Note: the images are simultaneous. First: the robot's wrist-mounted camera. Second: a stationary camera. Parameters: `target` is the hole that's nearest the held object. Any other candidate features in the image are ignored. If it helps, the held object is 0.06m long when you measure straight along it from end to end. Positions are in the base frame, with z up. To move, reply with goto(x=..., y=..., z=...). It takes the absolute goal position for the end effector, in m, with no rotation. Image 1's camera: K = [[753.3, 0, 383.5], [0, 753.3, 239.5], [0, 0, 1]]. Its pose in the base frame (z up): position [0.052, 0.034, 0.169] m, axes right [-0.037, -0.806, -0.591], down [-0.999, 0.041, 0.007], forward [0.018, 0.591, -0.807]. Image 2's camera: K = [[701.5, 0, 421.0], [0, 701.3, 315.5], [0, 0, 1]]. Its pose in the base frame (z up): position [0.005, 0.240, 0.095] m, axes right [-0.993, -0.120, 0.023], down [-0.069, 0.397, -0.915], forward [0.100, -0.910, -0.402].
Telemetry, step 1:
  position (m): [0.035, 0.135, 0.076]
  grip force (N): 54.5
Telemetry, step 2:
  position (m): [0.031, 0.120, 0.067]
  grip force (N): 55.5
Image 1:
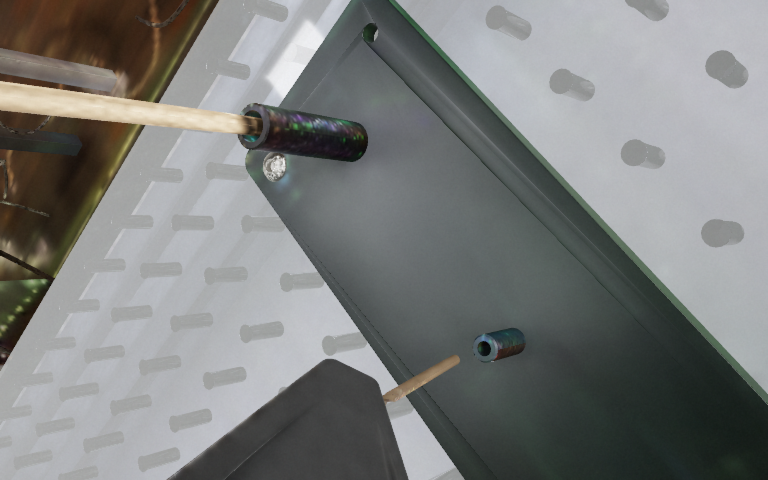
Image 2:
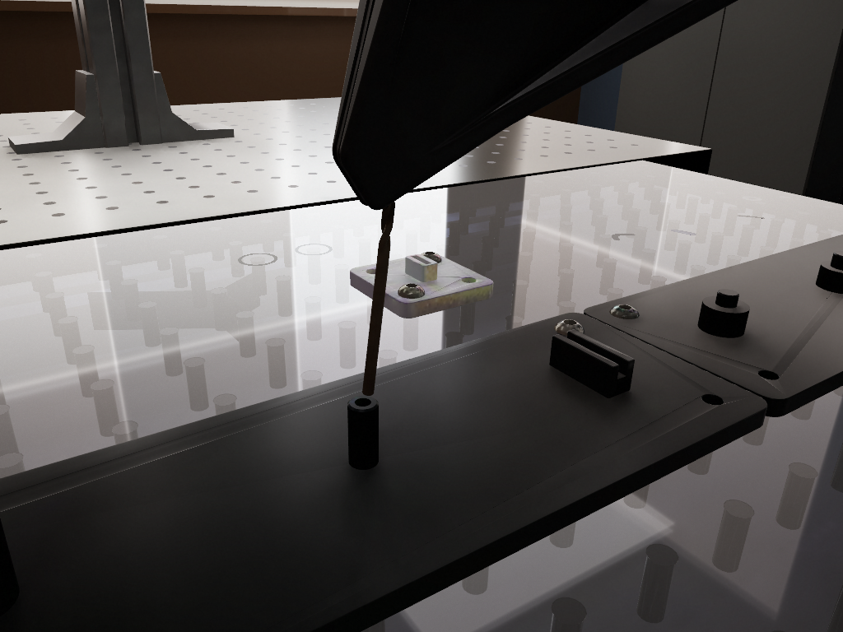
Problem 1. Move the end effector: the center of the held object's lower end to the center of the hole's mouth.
goto(x=0.033, y=0.115, z=0.062)

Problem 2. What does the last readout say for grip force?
55.5 N

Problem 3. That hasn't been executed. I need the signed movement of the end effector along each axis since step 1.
[-0.004, -0.015, -0.009]
